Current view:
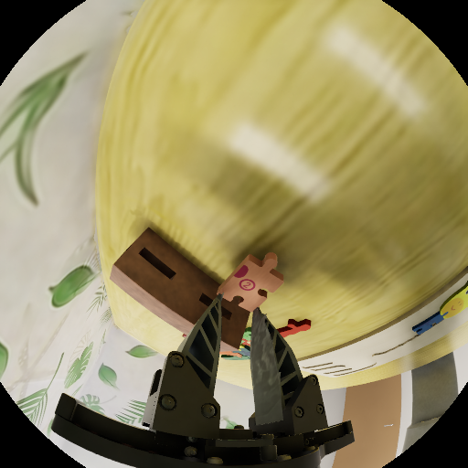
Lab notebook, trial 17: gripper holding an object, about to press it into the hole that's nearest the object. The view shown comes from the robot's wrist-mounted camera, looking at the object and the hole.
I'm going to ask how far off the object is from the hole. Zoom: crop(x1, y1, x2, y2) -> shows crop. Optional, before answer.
crop(150, 190, 330, 370)
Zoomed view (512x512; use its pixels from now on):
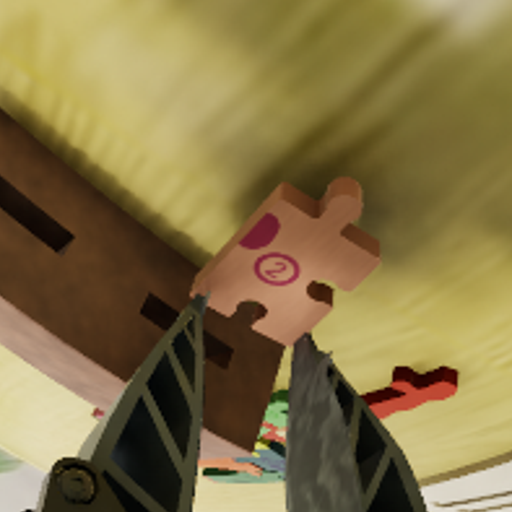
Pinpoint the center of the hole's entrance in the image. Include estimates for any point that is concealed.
[188, 332]
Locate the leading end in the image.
[243, 314]
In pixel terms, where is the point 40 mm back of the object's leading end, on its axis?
[343, 220]
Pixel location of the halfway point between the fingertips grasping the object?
[263, 295]
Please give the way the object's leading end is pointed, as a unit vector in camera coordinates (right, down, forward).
[-0.52, 0.69, 0.50]
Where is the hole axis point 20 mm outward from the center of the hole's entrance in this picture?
[231, 316]
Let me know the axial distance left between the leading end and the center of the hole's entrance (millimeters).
24 mm
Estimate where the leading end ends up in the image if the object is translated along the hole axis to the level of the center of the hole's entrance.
[190, 334]
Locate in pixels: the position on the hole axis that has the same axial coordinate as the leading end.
[241, 312]
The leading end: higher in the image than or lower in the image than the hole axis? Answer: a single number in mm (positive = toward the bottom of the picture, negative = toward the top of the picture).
1
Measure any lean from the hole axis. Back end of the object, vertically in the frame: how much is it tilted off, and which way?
14°, up
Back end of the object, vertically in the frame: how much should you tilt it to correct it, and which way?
14°, down
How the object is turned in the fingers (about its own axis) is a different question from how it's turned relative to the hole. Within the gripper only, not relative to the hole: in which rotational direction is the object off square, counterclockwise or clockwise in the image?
Clockwise
